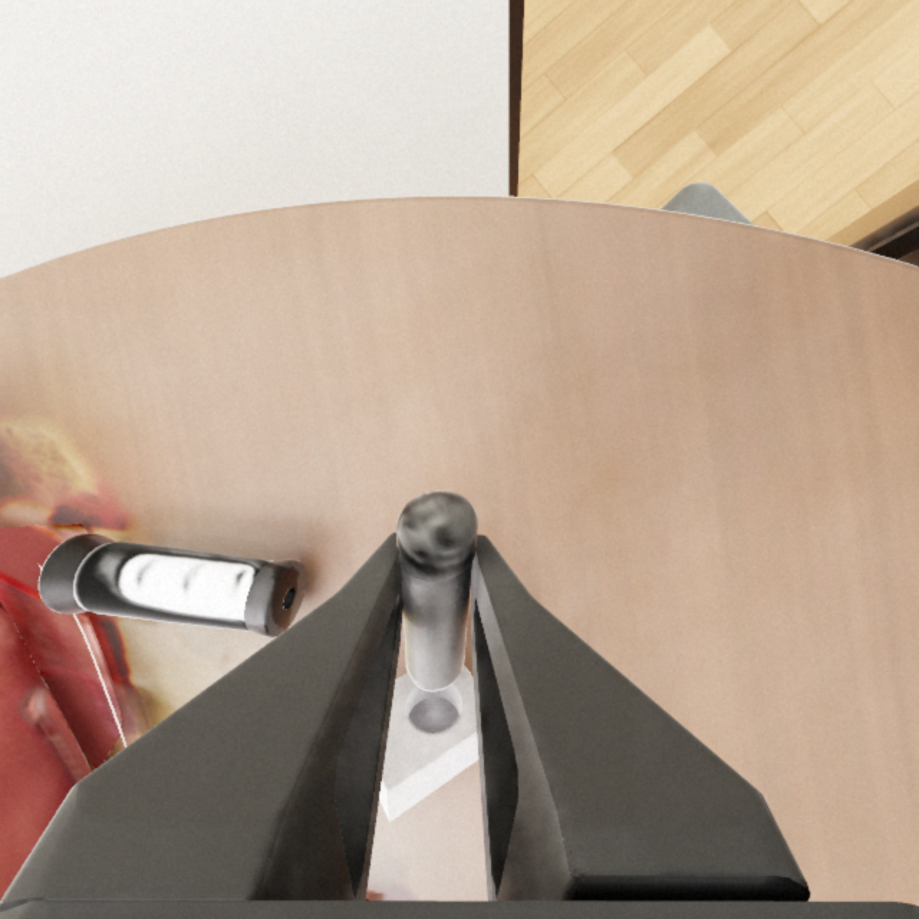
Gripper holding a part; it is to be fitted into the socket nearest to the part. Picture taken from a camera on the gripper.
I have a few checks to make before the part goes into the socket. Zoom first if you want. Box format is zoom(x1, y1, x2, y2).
zoom(240, 470, 570, 800)
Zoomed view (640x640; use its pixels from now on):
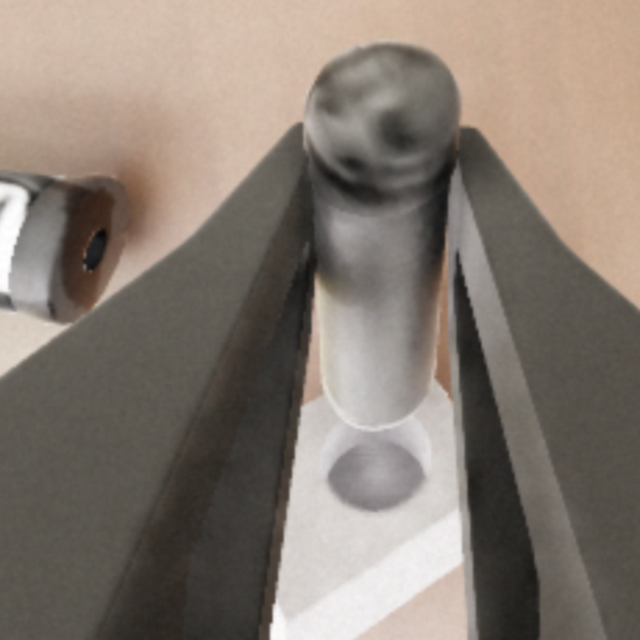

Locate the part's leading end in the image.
x=376, y=387

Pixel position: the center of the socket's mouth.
x=376, y=455

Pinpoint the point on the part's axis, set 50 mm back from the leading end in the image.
x=377, y=145

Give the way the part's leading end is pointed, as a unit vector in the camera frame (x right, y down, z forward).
[-0.03, 0.81, 0.58]

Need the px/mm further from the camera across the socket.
6.4

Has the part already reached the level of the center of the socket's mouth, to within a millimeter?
no

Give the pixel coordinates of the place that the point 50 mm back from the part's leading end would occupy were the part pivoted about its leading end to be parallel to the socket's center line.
x=382, y=139

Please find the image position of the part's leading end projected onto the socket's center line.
x=377, y=390

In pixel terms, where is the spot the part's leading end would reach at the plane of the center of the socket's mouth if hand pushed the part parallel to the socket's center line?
x=375, y=451

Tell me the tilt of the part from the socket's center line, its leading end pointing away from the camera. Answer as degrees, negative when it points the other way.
1

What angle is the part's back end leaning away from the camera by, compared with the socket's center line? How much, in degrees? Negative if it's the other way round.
-1
